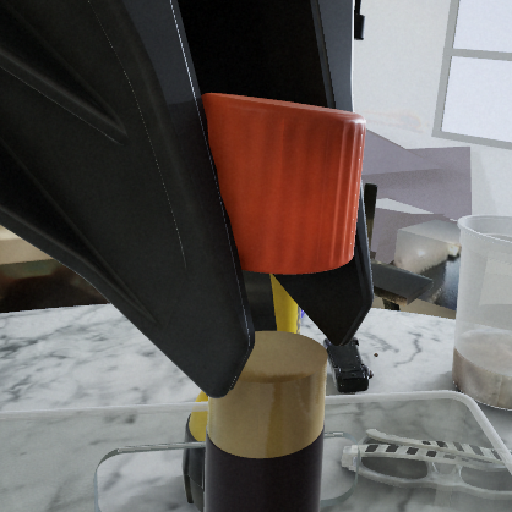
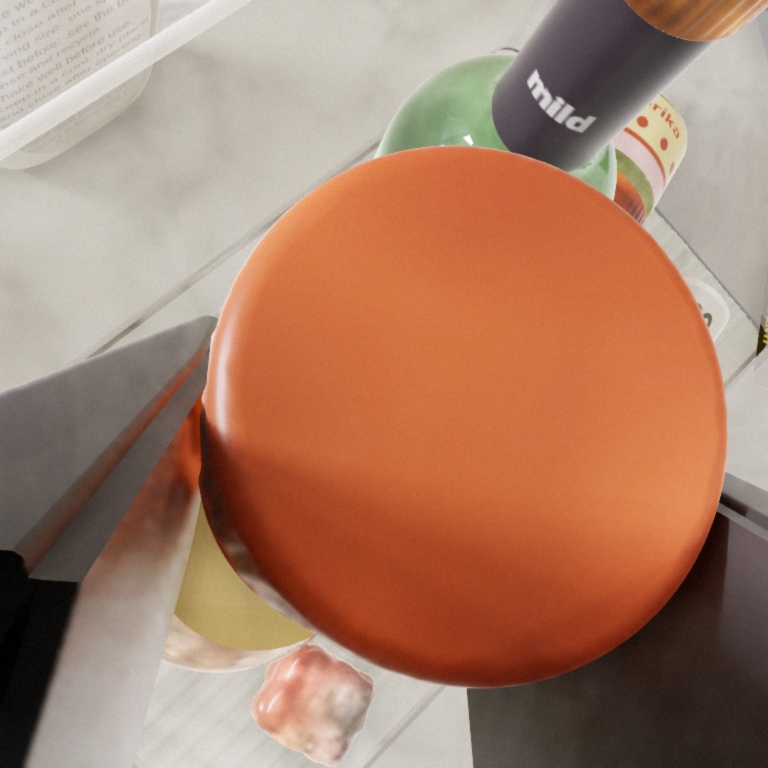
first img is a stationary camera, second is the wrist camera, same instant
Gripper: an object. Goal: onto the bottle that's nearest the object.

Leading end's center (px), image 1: [277, 248]
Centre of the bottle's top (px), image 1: [270, 353]
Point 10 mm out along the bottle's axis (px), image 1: [273, 302]
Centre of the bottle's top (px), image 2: [262, 533]
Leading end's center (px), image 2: [377, 456]
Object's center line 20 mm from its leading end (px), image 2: [480, 401]
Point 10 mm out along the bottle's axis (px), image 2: [272, 533]
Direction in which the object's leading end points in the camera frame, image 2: [-0.23, 0.20, 0.95]
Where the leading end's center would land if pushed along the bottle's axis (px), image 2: [327, 478]
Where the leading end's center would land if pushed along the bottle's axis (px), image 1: [270, 375]
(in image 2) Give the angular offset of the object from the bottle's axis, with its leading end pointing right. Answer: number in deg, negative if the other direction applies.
-0.6
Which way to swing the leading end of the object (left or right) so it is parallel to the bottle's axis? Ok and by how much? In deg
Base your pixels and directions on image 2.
Right, 0.6°
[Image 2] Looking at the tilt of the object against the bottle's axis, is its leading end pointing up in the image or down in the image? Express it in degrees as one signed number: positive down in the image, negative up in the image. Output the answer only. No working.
1.4
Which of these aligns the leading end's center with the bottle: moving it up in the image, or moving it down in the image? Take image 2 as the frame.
Down
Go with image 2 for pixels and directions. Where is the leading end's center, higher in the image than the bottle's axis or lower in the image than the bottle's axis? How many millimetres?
Higher, 5 mm
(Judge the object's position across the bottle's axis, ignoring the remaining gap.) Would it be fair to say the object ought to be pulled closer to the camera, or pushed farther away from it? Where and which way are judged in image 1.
pushed
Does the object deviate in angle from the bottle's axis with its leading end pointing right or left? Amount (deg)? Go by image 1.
Left, 0.7°
